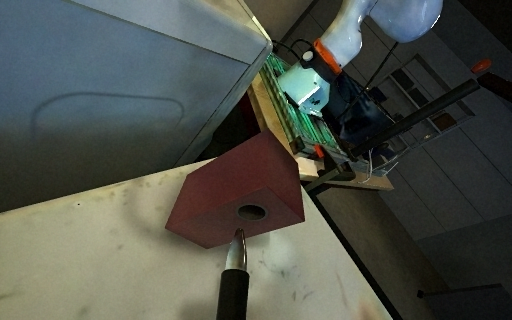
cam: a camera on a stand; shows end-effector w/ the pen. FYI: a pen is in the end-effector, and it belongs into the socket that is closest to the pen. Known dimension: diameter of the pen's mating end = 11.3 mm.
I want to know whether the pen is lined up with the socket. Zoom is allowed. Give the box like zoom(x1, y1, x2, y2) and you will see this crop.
zoom(180, 170, 330, 320)
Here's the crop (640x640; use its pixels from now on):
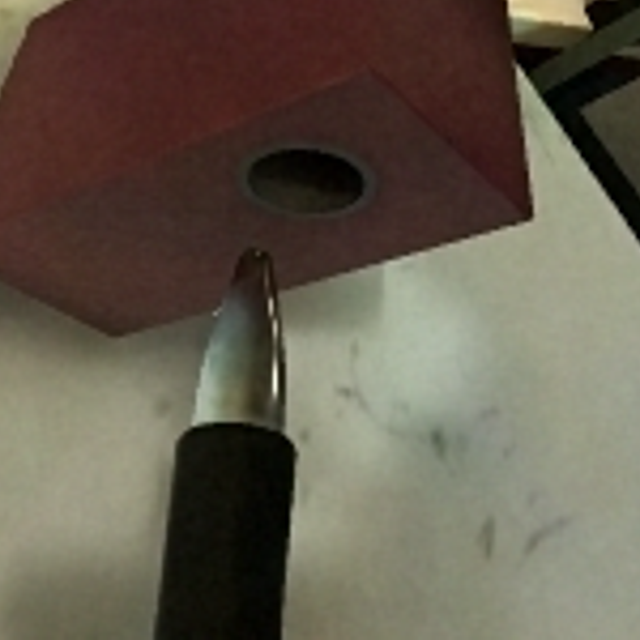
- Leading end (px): (256, 253)
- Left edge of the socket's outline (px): (247, 176)
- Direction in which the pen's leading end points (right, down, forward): [0.03, -0.67, 0.74]
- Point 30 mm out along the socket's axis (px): (278, 476)
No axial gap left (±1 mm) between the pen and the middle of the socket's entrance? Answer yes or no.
No
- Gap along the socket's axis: 0.8 cm
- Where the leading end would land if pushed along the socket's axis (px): (265, 186)
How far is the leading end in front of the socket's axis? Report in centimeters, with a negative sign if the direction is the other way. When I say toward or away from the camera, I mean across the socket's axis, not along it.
-0.2
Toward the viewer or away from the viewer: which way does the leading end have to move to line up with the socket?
Toward
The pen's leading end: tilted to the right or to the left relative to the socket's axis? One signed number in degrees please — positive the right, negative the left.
-2
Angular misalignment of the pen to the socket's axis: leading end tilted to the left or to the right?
Left
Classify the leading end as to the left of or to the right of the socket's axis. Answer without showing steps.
Left
